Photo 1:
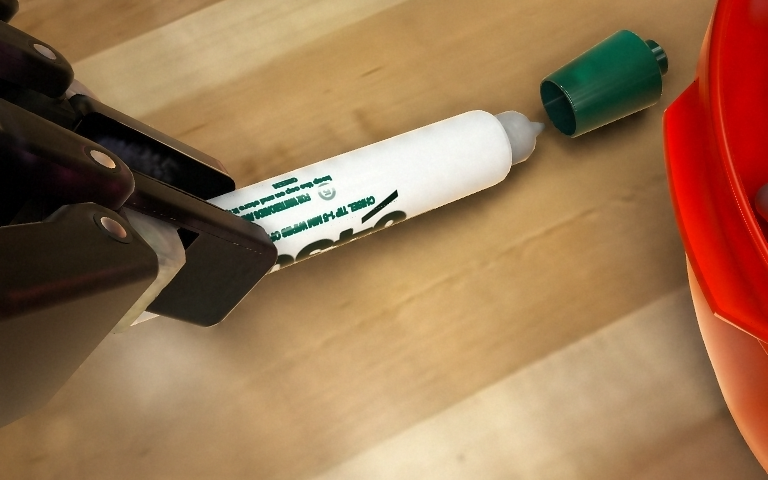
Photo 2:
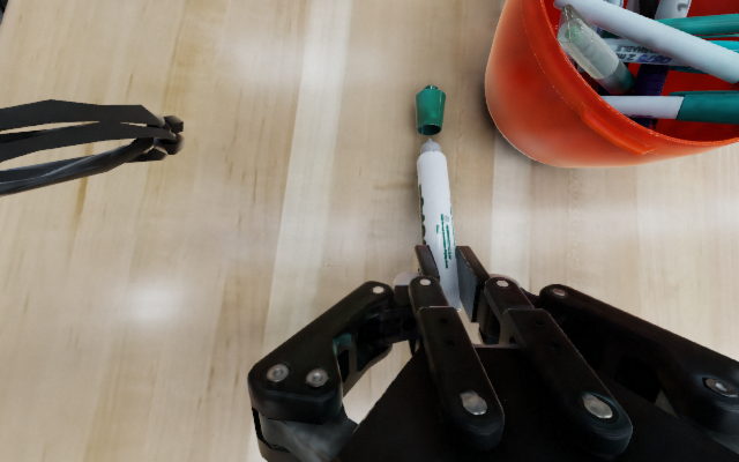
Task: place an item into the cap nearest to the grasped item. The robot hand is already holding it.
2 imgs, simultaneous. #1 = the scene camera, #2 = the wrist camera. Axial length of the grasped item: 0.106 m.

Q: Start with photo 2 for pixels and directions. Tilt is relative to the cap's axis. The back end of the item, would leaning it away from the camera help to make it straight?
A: Yes

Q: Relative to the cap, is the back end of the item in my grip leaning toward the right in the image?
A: Yes

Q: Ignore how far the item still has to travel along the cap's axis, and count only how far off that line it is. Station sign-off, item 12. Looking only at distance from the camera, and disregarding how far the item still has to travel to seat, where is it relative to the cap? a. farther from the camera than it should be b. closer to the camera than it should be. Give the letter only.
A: a

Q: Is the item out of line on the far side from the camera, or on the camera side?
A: On the far side from the camera, 2.4 mm.

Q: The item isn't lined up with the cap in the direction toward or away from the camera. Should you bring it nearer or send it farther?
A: Nearer
